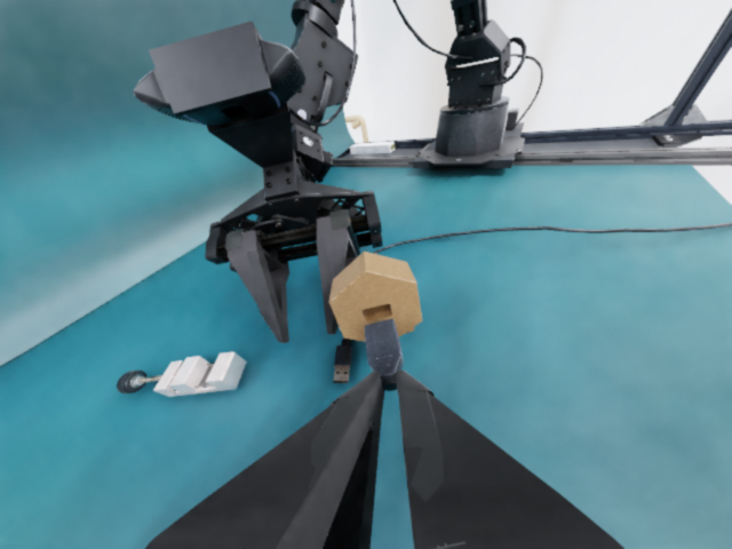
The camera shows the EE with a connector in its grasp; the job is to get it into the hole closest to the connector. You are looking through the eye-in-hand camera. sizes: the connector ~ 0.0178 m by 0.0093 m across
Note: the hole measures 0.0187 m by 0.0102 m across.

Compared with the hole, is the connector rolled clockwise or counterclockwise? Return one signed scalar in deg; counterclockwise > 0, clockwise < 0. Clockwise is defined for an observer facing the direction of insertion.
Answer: 1
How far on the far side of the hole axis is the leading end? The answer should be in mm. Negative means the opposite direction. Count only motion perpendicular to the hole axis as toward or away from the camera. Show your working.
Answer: Leading end at (380, 325), hole at (377, 312)
Gap along the axis ≈ 15.2 mm
Pushed straight in, it lands at (377, 309)
Its miss has a component of 3.4 px toward the camera
Scale that way ≈ 1.22 px/mm
Offset = 3.4 / 1.22 = 2.8 mm
Answer: -2.8
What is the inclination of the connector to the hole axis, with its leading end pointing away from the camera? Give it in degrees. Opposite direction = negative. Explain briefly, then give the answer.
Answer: If it were straight, the connector would be seen about 43° from end-on
It's seen about 53° from end-on
Its tail end leans 53 - 43 = 10° away from the camera, so its leading end points toward the camera
Answer: -10
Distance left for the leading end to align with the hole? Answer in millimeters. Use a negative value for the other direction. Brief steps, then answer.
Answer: Leading end at (380, 325), hole at (377, 312)
Gap along the axis ≈ 15.2 mm
Pushed straight in, it lands at (377, 309)
Its miss has a component of 0.5 px right
Scale that way ≈ 1.56 px/mm
Offset = 0.5 / 1.56 = 0.3 mm
Answer: 0.3
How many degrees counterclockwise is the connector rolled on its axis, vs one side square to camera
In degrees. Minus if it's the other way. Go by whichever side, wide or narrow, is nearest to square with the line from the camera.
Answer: 6
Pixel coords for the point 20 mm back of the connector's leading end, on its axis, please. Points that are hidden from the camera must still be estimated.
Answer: (385, 357)
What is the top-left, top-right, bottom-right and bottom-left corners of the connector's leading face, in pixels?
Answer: (363, 324), (393, 317), (396, 327), (367, 333)
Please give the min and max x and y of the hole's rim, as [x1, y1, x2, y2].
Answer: [361, 303, 393, 321]
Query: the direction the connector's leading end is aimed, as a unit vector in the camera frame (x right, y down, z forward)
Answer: [-0.09, -0.62, 0.78]
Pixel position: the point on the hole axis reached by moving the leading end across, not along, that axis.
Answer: (380, 329)
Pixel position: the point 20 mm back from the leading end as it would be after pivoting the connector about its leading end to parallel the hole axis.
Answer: (384, 354)
